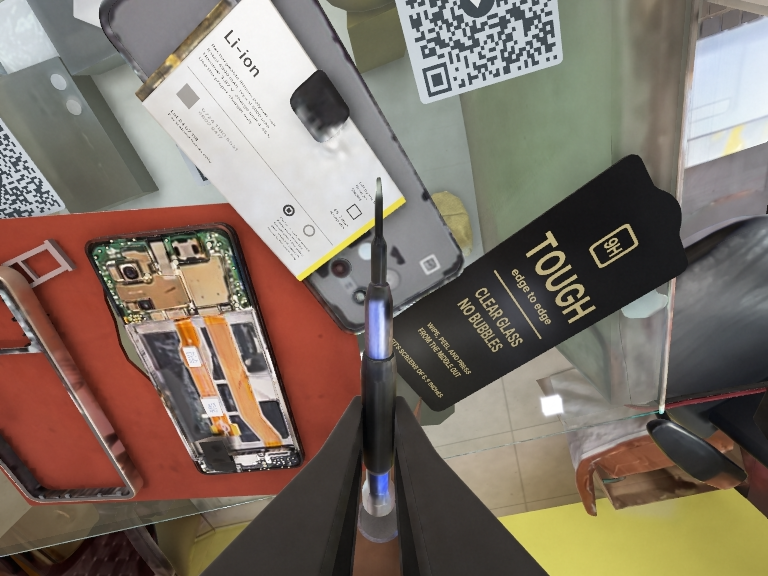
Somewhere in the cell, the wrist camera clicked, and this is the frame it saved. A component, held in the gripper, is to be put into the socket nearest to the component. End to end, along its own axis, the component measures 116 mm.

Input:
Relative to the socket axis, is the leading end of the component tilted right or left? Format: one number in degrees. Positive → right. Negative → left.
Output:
0
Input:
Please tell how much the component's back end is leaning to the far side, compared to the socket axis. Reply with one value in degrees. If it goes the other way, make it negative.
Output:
0
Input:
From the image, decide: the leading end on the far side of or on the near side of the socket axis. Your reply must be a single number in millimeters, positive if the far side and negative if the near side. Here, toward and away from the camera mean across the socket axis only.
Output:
-1.8
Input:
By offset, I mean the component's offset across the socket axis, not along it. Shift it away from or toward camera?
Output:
Away
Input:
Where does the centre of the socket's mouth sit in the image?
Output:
[380, 516]
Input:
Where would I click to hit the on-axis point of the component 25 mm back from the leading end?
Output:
[378, 454]
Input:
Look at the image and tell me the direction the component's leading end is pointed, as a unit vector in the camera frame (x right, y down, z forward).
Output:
[0.00, 0.92, 0.39]
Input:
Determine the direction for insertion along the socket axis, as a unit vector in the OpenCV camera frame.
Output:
[0.00, 0.92, 0.39]
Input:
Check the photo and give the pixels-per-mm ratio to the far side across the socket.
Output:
2.7
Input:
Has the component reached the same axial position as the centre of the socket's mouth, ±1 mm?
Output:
no
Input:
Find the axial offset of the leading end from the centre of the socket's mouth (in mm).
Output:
12.4
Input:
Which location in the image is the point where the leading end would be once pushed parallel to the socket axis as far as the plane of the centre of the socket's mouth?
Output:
[378, 520]
